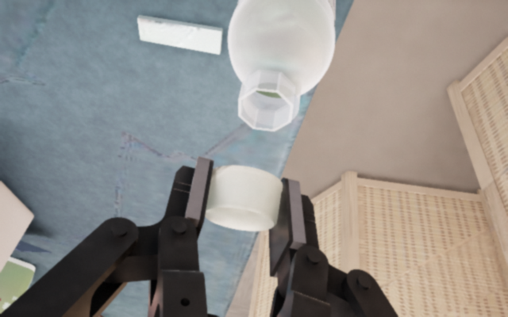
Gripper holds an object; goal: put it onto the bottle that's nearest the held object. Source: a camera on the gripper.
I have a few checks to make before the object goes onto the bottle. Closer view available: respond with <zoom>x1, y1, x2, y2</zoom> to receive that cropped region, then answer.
<zoom>130, 10, 370, 250</zoom>
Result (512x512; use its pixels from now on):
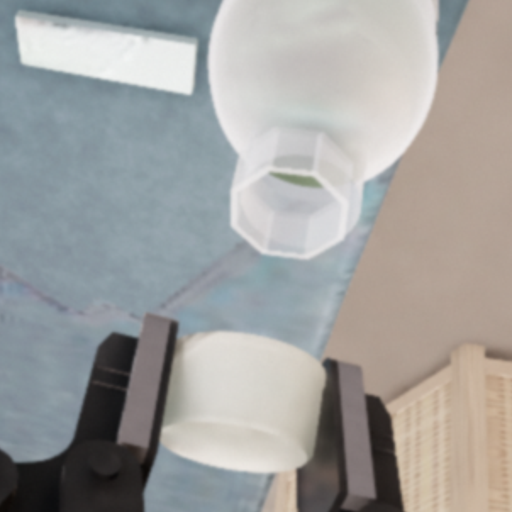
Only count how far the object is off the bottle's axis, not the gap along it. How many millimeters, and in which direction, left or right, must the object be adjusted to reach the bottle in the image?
3.1 mm, right
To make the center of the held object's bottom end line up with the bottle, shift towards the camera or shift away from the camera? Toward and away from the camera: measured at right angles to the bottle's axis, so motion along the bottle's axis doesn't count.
Towards
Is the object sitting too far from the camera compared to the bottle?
Yes
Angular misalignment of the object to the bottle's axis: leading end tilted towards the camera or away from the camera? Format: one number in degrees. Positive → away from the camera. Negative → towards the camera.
-17.1
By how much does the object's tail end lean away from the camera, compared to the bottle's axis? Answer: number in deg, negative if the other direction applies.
17.1
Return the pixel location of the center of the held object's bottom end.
[246, 366]
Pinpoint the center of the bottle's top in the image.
[288, 214]
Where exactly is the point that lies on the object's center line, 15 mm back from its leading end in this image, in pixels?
[234, 438]
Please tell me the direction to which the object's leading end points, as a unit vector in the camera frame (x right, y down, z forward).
[0.15, -0.89, 0.42]
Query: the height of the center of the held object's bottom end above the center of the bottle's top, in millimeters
31.3 mm
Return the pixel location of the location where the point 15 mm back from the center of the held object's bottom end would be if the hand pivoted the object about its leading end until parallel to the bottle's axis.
[234, 428]
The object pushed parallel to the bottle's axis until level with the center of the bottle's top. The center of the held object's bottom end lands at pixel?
[266, 257]
